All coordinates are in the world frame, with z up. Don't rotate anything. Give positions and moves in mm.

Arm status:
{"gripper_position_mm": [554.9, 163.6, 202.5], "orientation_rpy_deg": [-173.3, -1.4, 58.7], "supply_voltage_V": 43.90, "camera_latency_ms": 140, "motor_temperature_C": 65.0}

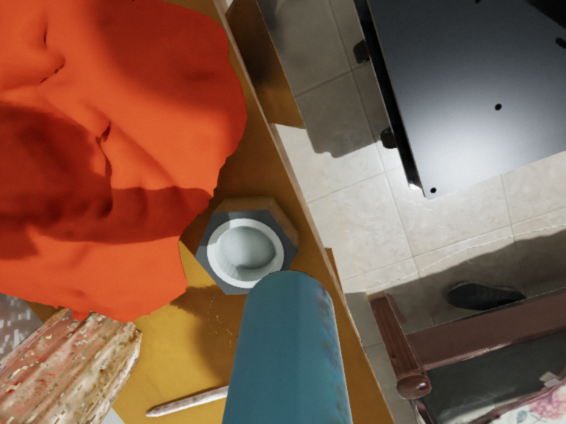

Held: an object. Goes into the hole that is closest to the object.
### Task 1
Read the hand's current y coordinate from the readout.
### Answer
163.6 mm
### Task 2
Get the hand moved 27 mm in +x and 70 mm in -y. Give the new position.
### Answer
[581.9, 93.6, 202.5]
